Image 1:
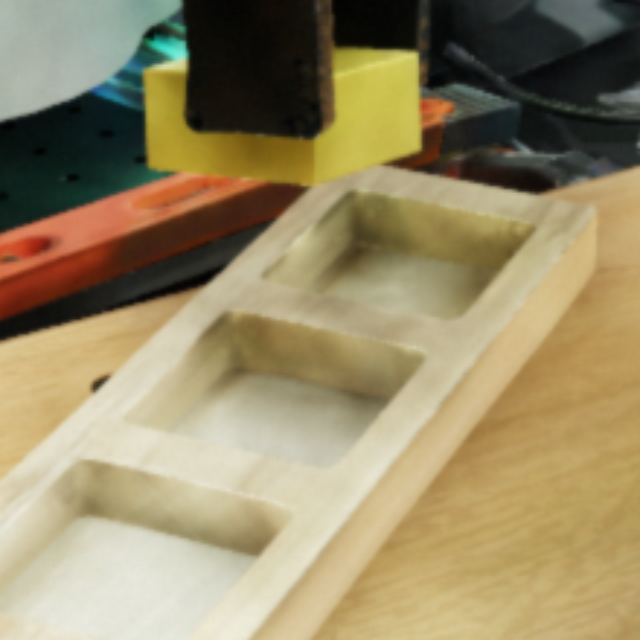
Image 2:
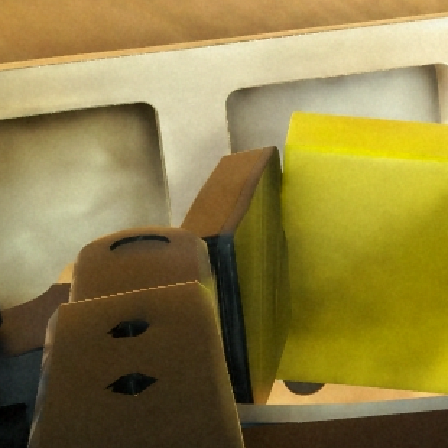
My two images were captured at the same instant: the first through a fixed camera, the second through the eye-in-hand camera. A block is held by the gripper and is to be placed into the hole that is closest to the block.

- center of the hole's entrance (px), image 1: (277, 385)
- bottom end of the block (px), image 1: (285, 161)
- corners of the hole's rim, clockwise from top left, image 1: (113, 421), (227, 310), (433, 351), (333, 470)
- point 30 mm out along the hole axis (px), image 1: (269, 219)
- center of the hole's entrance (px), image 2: (352, 185)
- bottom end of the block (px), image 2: (386, 230)
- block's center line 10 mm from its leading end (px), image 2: (386, 259)
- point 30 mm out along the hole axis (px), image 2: (387, 227)
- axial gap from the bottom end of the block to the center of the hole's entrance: 39.5 mm
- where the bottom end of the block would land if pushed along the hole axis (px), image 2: (339, 174)
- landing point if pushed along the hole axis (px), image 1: (295, 382)

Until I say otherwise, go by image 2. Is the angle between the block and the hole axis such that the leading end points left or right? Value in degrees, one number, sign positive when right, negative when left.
11

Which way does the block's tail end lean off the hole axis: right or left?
left

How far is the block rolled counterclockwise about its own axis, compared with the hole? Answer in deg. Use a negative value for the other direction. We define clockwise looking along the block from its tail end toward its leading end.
-11

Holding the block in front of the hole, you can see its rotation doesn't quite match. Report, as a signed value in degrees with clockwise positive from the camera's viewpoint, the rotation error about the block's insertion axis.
+11 degrees

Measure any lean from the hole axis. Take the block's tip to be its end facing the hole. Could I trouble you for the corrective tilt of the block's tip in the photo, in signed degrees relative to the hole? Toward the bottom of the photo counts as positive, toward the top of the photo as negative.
+8°

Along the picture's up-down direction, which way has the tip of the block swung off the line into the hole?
Upward

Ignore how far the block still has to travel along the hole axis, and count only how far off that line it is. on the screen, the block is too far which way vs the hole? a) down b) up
b

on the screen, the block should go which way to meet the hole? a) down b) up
a

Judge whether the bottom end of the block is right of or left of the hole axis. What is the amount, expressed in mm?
2.2 mm left
